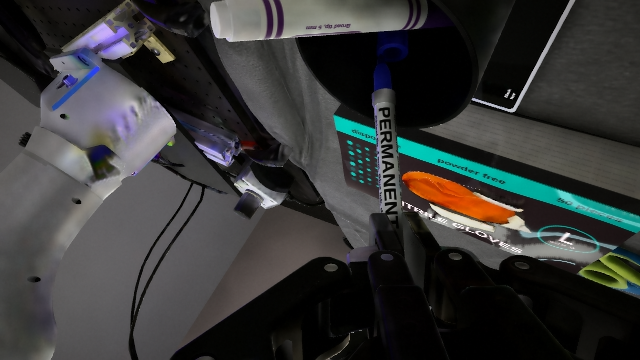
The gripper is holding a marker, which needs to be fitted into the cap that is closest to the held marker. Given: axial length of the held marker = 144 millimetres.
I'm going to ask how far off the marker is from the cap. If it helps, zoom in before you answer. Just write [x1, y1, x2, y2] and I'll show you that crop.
[330, 30, 430, 130]
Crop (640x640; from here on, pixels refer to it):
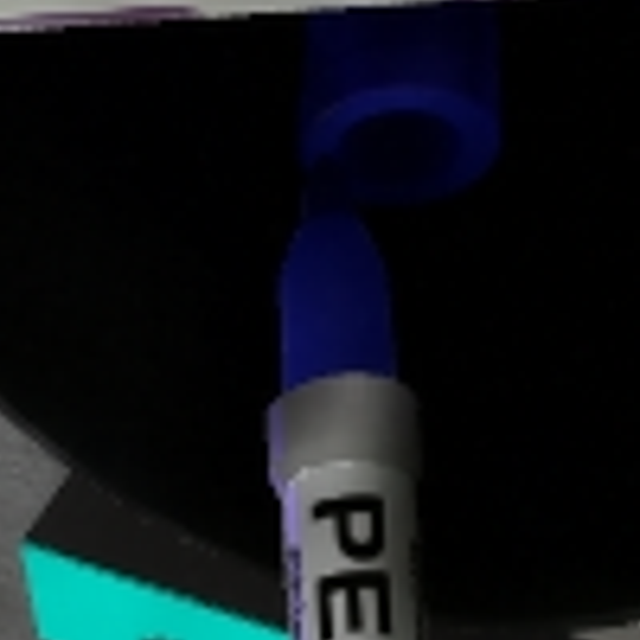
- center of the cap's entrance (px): [399, 149]
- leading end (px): [324, 159]
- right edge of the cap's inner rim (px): [460, 147]
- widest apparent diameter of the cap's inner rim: 121 px
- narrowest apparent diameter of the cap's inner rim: 72 px
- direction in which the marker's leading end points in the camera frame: [-0.01, -0.95, 0.31]
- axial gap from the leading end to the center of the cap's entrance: 1.7 mm
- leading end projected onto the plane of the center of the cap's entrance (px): [324, 140]
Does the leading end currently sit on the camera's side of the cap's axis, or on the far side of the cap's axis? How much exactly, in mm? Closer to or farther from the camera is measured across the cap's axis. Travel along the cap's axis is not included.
camera's side, 1.6 mm
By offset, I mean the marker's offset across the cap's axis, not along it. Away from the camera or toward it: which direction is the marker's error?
Toward the camera.
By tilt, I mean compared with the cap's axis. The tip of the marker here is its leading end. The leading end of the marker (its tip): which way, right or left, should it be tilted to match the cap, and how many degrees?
Right, 4°
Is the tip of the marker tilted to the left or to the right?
The tip is tilted to the left.
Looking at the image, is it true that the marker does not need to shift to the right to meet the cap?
No
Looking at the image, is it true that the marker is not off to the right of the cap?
Yes
